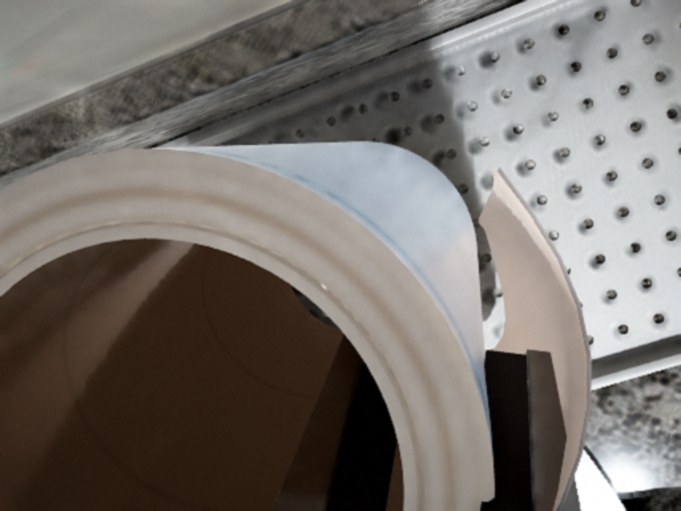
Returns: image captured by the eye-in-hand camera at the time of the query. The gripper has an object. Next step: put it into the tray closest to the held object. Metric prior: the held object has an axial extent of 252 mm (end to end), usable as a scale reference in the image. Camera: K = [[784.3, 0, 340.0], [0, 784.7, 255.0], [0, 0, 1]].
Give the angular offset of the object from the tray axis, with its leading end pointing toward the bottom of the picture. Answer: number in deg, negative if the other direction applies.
-1
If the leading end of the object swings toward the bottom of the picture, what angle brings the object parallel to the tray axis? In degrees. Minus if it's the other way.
1
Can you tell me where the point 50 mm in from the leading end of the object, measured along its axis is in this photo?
[348, 274]
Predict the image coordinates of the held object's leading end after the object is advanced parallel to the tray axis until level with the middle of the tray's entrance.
[364, 256]
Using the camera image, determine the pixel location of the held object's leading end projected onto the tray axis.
[391, 257]
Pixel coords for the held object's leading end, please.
[364, 257]
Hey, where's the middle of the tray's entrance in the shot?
[392, 257]
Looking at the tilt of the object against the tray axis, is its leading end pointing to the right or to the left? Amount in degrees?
0 degrees
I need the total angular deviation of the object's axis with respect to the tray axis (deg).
1 degree
